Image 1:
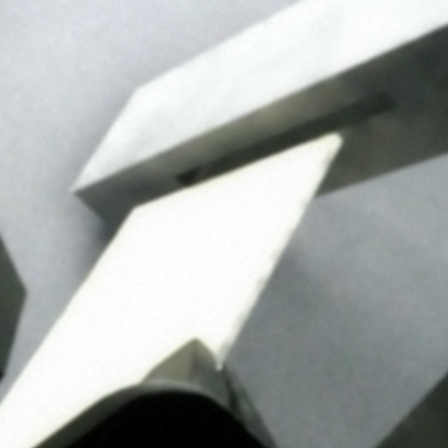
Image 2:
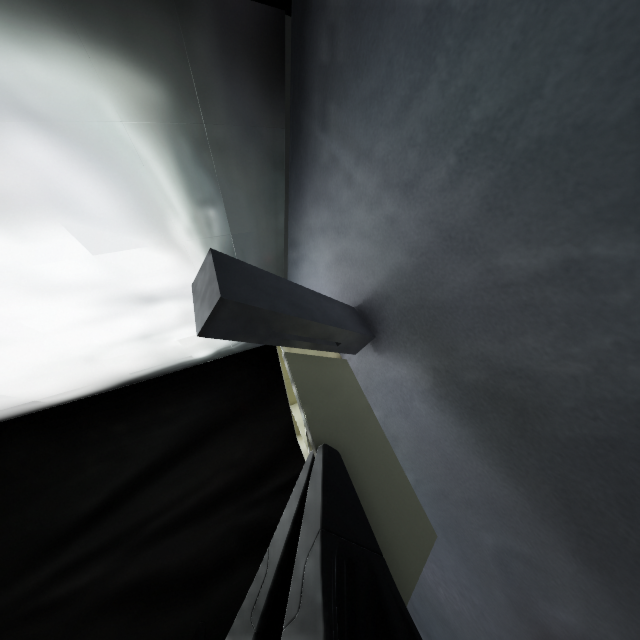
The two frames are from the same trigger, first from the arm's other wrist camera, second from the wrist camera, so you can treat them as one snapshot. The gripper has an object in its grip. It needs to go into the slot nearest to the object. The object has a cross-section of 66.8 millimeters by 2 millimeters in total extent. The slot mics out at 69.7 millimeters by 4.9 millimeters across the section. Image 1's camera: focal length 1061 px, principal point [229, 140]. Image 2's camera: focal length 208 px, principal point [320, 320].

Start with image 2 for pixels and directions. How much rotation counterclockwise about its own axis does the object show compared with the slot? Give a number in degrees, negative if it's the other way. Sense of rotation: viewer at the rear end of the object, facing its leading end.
-1.0
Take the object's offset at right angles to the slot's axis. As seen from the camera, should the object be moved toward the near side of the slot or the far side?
near
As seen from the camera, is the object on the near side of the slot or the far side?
far
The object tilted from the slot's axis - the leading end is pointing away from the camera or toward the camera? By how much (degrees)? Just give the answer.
1.2 degrees toward
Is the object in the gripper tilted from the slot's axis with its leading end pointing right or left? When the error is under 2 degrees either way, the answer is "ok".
Right
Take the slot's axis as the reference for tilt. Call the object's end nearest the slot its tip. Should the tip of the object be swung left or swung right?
It should be swung left.
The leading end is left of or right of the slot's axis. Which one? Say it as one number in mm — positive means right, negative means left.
0
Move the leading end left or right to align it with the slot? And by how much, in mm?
0 mm
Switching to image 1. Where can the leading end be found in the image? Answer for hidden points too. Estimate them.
[228, 178]
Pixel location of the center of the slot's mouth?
[275, 145]
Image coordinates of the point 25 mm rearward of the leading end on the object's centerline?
[176, 262]
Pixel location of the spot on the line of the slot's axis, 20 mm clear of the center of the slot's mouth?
[239, 212]
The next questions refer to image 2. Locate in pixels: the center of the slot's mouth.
[310, 340]
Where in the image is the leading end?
[318, 356]
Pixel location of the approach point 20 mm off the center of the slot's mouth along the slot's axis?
[322, 363]
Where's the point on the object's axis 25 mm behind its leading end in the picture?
[333, 389]
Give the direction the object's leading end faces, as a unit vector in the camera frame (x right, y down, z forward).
[-0.37, -0.75, 0.55]
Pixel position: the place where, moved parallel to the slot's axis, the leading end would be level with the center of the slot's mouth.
[312, 344]
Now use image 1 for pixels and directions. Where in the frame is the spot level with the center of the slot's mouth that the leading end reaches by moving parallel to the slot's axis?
[248, 141]
